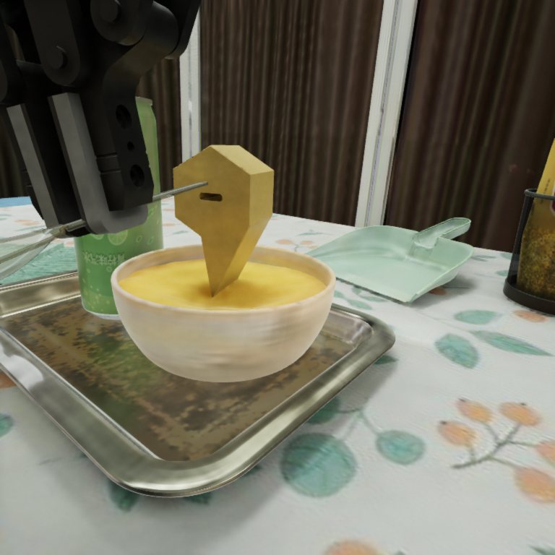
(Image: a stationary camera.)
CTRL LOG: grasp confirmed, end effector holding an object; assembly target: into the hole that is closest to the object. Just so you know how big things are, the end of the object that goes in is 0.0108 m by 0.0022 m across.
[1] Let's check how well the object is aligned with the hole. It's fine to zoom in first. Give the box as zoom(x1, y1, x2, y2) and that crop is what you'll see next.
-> zoom(160, 120, 260, 220)
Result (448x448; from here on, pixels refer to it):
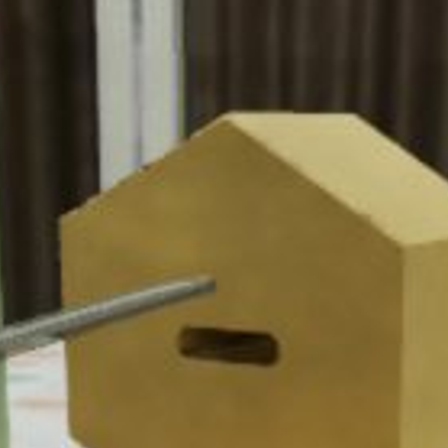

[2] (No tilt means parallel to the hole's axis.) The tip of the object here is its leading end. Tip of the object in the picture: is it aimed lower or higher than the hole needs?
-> higher

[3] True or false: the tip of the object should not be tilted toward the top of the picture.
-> True

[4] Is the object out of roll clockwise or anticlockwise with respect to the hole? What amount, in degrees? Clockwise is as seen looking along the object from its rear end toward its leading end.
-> anticlockwise, 12.4°
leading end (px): (187, 287)
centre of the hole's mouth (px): (228, 346)
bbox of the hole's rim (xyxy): [178, 325, 278, 365]
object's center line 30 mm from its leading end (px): (34, 340)
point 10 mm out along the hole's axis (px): (184, 357)
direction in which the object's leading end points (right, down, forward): [0.29, -0.37, 0.88]
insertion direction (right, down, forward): [0.31, -0.30, 0.90]
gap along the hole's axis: 6.5 mm
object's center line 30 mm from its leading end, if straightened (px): (26, 316)
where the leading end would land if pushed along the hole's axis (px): (216, 281)
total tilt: 4.2°
